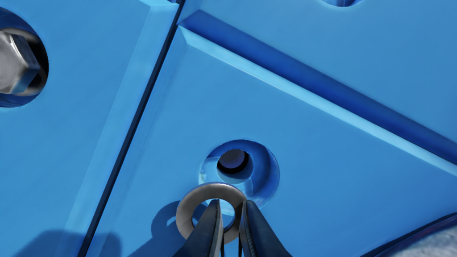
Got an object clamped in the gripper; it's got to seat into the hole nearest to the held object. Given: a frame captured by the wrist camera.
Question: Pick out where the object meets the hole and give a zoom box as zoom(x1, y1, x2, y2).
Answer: zoom(70, 7, 320, 257)
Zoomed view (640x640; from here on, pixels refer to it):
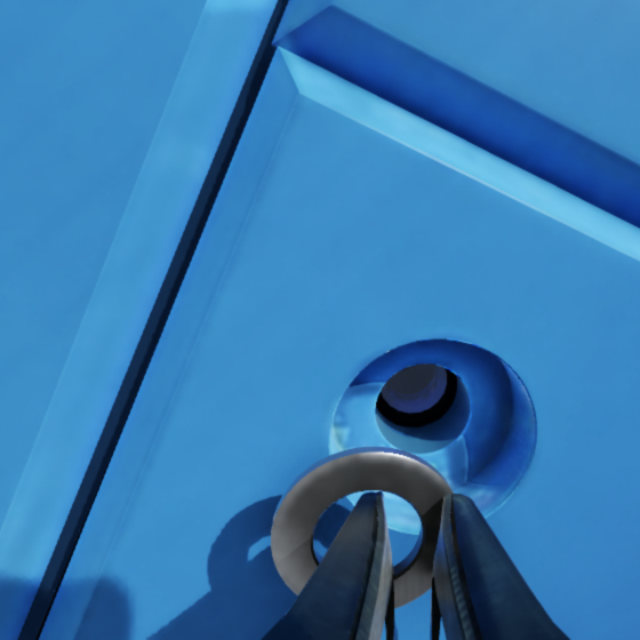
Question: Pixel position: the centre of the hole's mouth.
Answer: [435, 439]
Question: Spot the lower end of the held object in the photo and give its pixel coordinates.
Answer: [367, 528]
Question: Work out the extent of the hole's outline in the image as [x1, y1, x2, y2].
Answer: [330, 339, 536, 533]
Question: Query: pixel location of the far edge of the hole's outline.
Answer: [455, 530]
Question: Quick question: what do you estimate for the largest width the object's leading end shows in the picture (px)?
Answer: 189 px
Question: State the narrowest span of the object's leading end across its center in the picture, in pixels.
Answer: 157 px
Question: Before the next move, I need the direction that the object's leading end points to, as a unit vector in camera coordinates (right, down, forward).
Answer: [-0.15, -0.29, 0.95]
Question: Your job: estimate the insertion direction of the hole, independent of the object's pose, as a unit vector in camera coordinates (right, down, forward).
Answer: [-0.12, -0.22, 0.97]
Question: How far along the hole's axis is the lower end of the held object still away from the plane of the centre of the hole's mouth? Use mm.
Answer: 19 mm
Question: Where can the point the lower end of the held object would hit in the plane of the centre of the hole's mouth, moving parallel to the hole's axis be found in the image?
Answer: [361, 471]
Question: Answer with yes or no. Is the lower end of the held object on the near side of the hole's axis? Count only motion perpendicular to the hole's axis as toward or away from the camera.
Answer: no
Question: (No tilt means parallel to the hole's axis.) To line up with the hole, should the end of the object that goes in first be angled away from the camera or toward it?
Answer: away
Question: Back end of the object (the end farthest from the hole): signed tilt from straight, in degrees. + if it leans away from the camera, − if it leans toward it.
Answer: 5°
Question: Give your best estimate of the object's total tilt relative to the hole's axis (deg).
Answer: 5 deg
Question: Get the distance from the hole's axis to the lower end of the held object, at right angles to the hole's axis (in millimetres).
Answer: 15 mm
